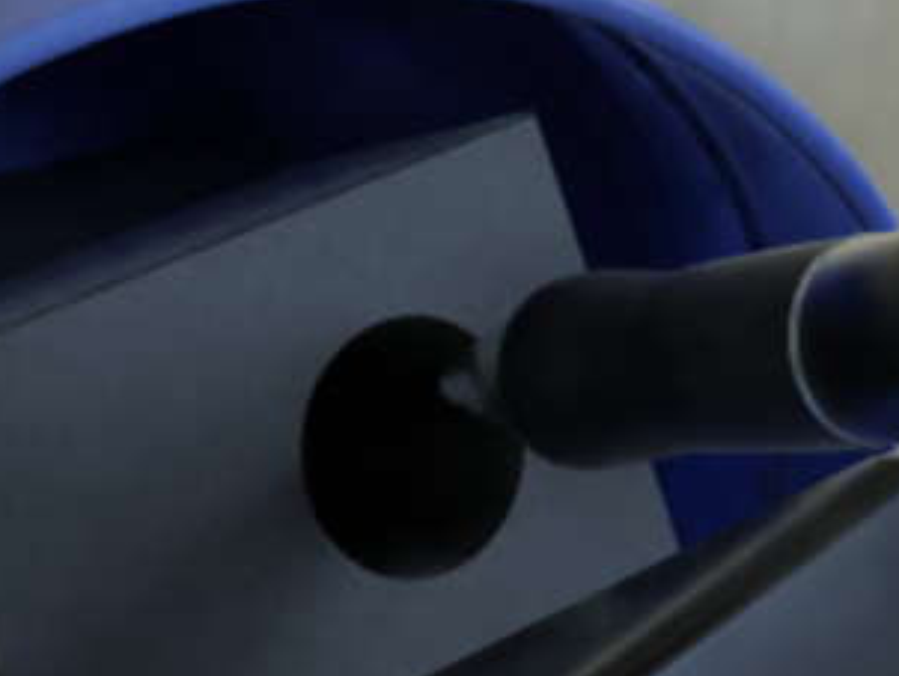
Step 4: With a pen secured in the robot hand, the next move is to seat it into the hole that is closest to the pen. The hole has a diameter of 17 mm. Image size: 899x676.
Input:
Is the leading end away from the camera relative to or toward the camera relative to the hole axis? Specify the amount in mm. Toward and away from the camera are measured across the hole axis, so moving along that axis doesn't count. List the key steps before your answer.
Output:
Leading end at x=456, y=385, hole at x=415, y=446
Gap along the axis ≈ 2.3 mm
Pushed straight in, it lands at x=438, y=387
Its miss has a component of 26.6 px away from the camera
Scale that way ≈ 13.02 px/mm
Offset = 26.6 / 13.02 = 2.0 mm
Answer: 2.0 mm away
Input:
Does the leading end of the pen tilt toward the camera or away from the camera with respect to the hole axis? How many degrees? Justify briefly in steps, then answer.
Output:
If it were straight, the pen would be seen about 31° from end-on
It's seen about 30° from end-on
Its tail end leans 31 - 30 = 1° toward the camera, so its leading end points away from the camera
Answer: 1° away
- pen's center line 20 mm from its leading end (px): x=617, y=367
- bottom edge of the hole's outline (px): x=422, y=580
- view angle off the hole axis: 30°
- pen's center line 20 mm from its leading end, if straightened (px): x=622, y=367
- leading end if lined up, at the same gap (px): x=433, y=444
